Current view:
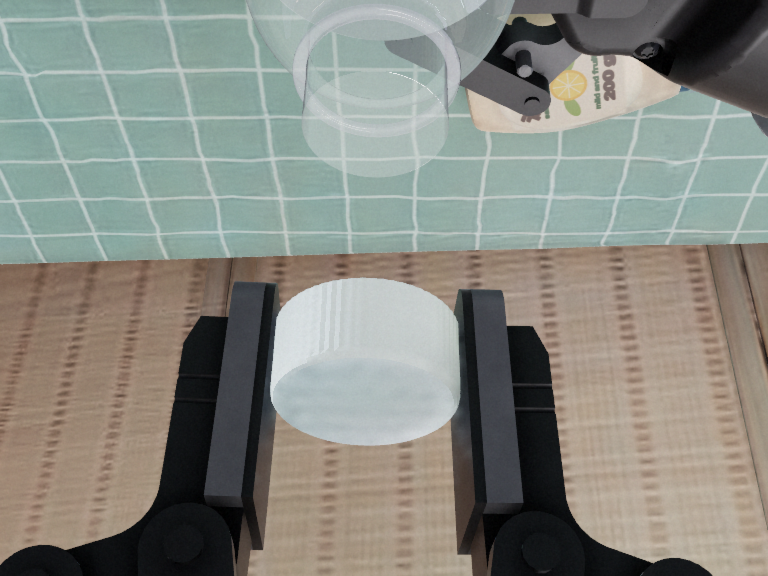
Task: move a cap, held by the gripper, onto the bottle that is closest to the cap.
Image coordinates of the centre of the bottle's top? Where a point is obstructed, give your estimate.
x=375, y=128

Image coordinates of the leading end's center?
x=367, y=331

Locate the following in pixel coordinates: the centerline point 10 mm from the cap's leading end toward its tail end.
x=365, y=384

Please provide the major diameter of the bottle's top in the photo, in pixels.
148

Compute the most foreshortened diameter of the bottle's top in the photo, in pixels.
106

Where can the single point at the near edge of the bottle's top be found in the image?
x=376, y=71

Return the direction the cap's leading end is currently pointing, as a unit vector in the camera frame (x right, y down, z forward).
[0.02, -0.80, 0.59]

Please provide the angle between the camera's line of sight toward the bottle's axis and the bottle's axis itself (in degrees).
45

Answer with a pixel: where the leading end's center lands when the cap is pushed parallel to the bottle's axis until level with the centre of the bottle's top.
x=371, y=174

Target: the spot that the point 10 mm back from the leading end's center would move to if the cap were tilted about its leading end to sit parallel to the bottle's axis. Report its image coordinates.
x=365, y=384

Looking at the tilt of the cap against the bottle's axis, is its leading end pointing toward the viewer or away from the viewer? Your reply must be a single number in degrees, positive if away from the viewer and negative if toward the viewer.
+1

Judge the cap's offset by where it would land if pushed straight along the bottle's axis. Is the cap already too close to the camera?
No

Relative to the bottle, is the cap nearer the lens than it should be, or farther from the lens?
Farther

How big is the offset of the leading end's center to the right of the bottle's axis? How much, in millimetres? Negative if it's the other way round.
-0.5
